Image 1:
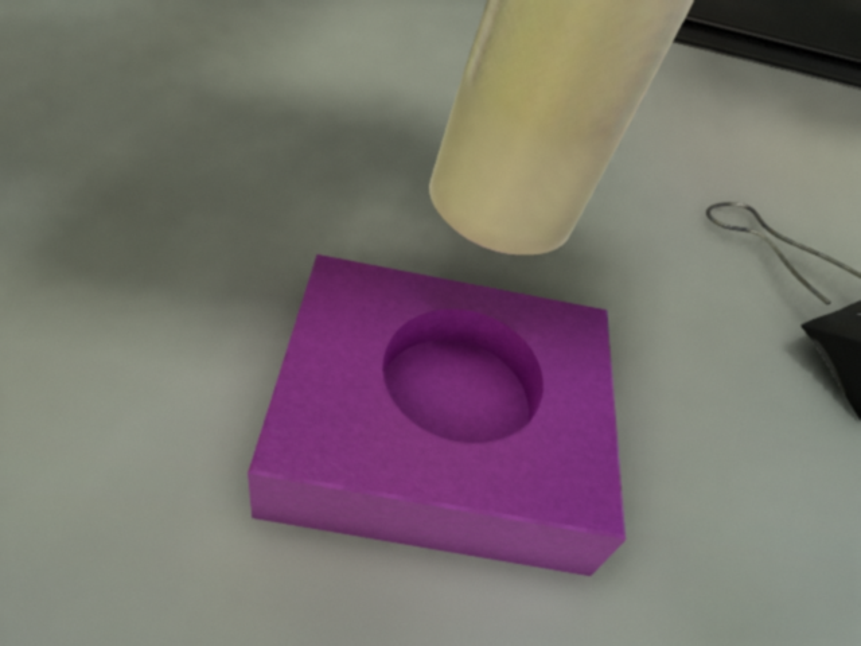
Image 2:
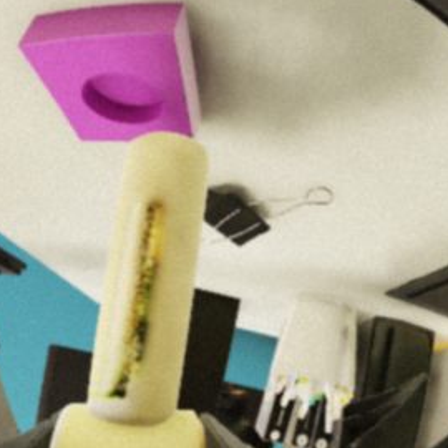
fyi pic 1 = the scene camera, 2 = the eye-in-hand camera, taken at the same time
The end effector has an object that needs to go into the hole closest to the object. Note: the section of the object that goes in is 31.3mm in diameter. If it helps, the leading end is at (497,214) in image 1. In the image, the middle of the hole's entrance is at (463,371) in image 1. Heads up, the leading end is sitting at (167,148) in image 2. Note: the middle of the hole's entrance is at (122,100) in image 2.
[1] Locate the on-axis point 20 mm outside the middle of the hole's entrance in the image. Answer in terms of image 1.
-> (484,310)
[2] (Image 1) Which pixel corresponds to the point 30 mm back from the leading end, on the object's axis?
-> (551,82)
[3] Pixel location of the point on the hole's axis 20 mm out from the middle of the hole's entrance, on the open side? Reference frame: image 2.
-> (110,136)
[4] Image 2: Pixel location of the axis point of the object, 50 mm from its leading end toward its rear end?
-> (155,275)
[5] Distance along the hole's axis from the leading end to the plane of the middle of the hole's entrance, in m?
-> 0.0241 m
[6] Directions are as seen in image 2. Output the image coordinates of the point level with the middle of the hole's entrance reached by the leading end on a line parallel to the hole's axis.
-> (179,102)
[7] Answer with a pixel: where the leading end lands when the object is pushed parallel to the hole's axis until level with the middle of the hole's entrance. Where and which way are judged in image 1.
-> (473,291)
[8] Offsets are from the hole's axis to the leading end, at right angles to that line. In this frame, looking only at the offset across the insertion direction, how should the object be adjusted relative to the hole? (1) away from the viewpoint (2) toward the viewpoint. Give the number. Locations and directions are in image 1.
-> 2
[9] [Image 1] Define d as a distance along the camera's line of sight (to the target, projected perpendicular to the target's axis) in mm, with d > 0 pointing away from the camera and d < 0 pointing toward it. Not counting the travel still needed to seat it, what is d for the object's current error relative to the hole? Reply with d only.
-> 23.6
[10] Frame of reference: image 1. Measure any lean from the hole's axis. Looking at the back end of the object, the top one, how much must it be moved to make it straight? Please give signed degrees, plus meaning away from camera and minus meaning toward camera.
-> -6°
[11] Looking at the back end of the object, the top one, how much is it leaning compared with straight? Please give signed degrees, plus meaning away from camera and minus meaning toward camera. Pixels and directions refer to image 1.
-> +6°
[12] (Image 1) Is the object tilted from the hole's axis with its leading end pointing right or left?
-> Left
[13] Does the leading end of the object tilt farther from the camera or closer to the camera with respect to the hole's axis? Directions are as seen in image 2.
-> Closer
